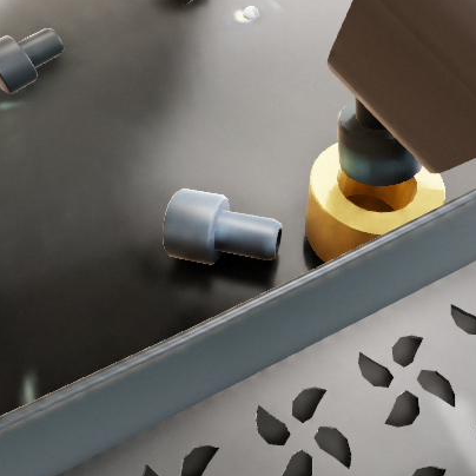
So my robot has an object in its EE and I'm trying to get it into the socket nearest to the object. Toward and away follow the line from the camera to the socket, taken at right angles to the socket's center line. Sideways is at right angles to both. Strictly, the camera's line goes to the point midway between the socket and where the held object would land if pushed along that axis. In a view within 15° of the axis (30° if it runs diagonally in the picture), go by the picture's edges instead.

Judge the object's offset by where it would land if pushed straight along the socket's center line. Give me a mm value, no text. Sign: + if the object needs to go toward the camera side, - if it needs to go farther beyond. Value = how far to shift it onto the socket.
-1.9
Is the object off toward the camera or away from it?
toward
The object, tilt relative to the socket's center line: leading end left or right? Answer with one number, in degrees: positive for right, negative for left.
+11
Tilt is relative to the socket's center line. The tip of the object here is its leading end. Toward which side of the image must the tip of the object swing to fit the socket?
Left
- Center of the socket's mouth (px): [376, 181]
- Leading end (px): [380, 161]
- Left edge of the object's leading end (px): [340, 156]
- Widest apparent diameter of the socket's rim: 81 px
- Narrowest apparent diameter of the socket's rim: 58 px
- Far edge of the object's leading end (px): [388, 136]
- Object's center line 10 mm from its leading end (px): [381, 128]
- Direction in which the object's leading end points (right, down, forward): [0.19, 0.70, 0.69]
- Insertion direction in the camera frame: [0.04, 0.61, 0.79]
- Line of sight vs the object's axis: 49°
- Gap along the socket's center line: 9.6 mm
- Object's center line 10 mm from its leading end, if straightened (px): [389, 131]
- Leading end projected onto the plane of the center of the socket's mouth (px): [373, 185]
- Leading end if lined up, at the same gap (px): [384, 156]
